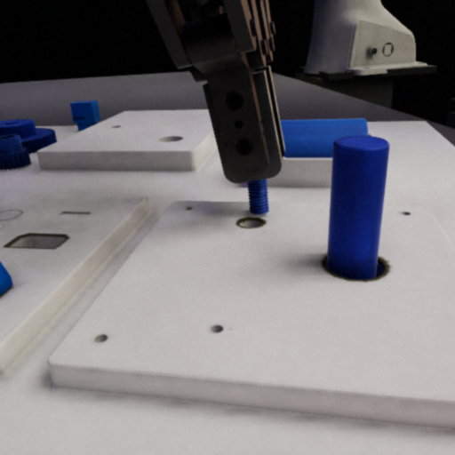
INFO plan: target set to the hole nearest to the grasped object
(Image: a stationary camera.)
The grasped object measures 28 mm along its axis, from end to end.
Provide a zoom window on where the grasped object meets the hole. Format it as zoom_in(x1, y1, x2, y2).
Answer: zoom_in(210, 160, 310, 260)
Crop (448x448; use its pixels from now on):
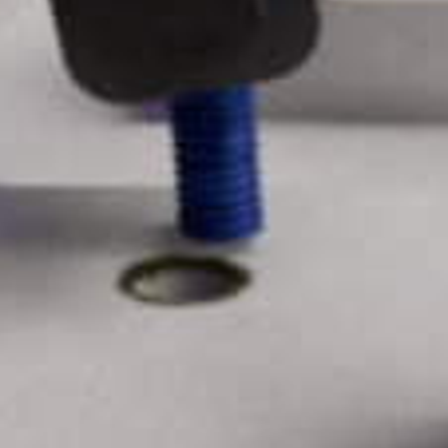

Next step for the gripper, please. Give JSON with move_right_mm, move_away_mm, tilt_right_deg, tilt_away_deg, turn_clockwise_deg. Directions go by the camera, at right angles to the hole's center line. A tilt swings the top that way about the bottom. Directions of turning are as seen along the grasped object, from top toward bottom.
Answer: {"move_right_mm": -3.5, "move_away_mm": -9.7, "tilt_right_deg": 4, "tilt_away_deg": 0, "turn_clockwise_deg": 0}
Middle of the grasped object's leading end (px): [221, 229]
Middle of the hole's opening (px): [184, 279]
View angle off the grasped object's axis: 68°

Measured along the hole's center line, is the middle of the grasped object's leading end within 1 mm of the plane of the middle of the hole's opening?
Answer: Yes
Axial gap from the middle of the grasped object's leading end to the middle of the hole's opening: 0.8 mm
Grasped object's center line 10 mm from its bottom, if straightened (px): [219, 128]
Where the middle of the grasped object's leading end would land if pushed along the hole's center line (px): [221, 237]
